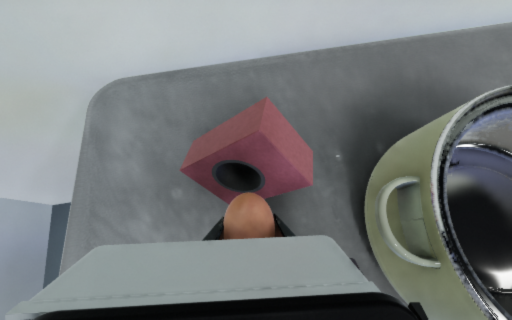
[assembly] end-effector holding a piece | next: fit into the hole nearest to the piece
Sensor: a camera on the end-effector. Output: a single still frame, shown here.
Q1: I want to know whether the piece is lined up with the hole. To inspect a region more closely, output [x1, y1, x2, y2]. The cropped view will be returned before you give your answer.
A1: [180, 130, 310, 260]
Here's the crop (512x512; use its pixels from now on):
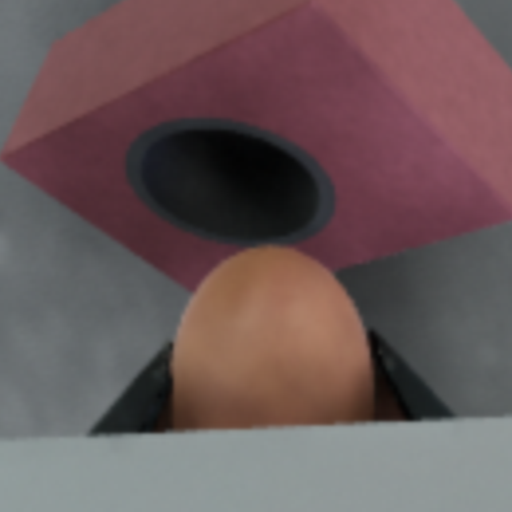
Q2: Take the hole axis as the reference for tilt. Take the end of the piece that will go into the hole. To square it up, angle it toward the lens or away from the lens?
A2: Away from the lens
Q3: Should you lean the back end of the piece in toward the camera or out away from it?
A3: toward
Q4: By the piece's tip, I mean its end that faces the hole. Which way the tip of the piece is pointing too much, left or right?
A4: It points too much to the left.
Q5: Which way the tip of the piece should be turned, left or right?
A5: It should be turned to the right.
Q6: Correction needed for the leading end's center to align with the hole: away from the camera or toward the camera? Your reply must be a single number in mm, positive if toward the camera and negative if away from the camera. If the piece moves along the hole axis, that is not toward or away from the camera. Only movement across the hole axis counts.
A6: -3.8
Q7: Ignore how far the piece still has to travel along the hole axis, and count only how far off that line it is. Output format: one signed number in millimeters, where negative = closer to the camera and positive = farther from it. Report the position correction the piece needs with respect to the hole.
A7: 3.8
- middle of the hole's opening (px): [229, 188]
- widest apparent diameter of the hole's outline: 184 px
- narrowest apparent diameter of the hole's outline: 104 px
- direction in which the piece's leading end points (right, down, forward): [-0.05, -0.89, 0.46]
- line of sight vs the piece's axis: 70.8°
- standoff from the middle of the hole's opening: 16.5 mm
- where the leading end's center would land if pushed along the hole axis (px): [280, 191]
